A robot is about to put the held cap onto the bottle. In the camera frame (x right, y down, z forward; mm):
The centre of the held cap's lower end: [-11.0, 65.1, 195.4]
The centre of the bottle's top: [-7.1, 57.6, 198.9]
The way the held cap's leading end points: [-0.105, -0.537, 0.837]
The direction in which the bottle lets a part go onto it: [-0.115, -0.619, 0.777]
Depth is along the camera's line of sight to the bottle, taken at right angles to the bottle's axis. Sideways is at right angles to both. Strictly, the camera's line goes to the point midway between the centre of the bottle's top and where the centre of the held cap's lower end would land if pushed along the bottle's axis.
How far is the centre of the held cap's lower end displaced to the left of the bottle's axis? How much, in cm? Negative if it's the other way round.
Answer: 0.48

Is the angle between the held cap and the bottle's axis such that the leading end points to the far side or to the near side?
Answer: far side

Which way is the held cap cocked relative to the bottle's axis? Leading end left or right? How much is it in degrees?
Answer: right, 0.4°

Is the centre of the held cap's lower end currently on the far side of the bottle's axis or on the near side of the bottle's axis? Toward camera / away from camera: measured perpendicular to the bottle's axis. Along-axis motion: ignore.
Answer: far side
